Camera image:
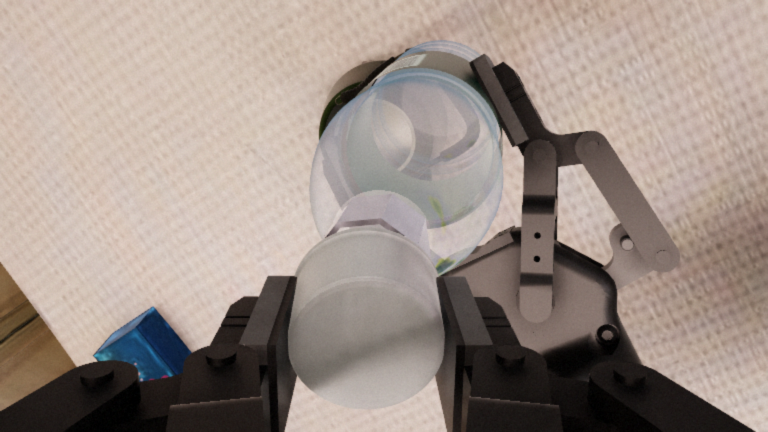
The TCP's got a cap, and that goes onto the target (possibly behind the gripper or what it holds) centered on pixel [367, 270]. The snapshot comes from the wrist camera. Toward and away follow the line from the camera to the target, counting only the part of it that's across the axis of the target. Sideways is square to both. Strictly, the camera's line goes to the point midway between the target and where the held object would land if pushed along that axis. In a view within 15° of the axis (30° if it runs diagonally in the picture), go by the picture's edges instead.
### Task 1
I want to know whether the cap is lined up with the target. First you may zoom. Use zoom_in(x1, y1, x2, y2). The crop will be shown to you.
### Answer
zoom_in(270, 160, 500, 390)
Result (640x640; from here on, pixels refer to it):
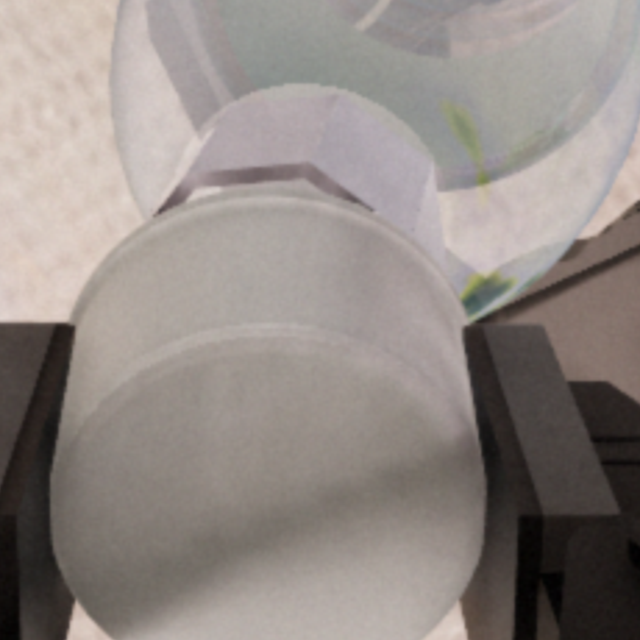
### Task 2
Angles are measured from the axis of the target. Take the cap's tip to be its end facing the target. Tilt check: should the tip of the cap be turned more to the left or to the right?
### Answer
right
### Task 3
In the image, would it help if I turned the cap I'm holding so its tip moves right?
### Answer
Yes
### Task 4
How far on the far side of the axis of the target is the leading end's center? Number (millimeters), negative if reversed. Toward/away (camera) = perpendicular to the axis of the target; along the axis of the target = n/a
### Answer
3.1
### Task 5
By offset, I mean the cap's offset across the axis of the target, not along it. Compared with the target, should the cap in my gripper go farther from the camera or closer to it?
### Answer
It should go closer to the camera.
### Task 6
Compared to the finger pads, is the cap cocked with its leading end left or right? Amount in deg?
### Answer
0.1° left
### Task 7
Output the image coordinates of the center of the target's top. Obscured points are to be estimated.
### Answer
(271, 307)
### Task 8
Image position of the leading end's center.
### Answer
(269, 372)
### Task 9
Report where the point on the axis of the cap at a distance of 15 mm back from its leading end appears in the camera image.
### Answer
(268, 474)
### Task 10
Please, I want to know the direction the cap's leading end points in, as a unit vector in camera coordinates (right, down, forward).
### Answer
[-0.02, -0.41, 0.91]
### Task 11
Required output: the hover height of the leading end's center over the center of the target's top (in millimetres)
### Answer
4.8
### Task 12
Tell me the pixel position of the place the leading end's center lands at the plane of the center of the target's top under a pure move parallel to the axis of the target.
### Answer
(279, 346)
